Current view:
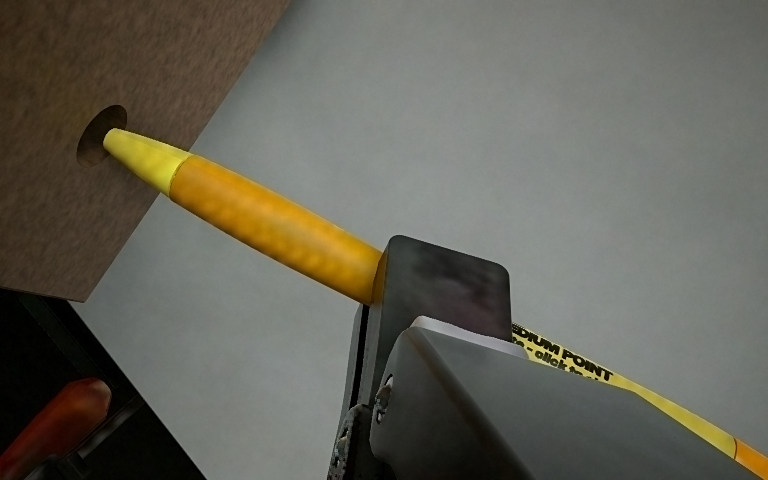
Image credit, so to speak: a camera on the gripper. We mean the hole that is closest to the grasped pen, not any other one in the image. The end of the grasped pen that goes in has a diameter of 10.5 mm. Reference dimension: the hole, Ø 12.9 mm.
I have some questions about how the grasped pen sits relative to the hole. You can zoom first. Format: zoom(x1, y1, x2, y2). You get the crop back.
zoom(10, 20, 270, 280)
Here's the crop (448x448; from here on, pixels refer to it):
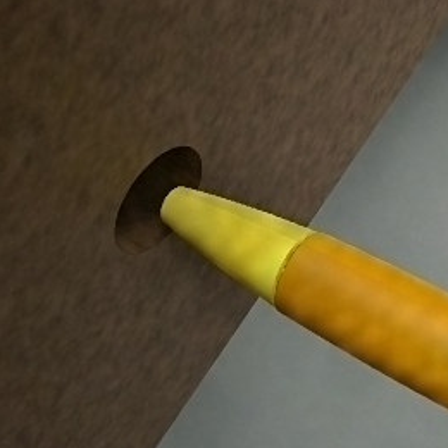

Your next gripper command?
Swing the grasped pen's tail end 4° down in the image, pivoting on its leading end. Shift the grasped pen 1.6 mm closer to the camera. Then push it straight in.

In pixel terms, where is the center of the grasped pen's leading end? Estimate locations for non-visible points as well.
[171, 203]

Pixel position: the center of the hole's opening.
[159, 200]

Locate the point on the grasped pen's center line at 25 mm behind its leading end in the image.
[377, 313]

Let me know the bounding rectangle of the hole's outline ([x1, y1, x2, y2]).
[114, 146, 201, 254]

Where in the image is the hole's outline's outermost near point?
[132, 183]

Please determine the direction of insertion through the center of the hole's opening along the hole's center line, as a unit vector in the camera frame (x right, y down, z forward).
[-0.84, -0.53, 0.12]

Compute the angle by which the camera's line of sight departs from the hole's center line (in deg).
63°

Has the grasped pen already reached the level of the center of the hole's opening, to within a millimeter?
yes

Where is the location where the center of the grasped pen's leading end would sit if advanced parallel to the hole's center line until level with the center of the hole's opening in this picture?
[168, 201]

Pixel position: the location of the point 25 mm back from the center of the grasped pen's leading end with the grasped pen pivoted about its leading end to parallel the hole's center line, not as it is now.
[366, 327]

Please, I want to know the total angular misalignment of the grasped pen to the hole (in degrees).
5°

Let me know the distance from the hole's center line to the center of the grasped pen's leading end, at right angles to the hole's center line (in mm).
1.7 mm
